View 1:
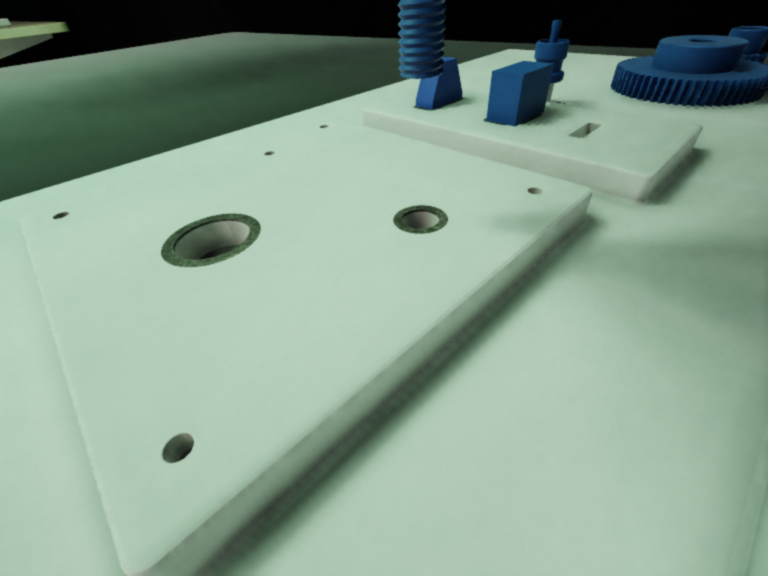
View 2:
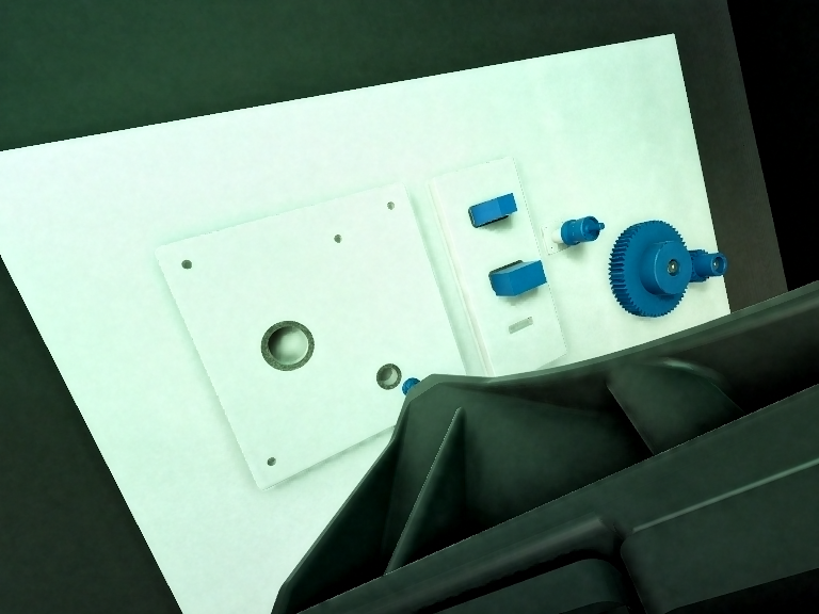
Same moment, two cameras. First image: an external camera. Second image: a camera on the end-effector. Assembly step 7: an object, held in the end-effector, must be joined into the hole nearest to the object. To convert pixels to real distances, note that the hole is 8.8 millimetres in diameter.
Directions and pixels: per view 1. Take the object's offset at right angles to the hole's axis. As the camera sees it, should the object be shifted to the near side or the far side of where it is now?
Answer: the near side
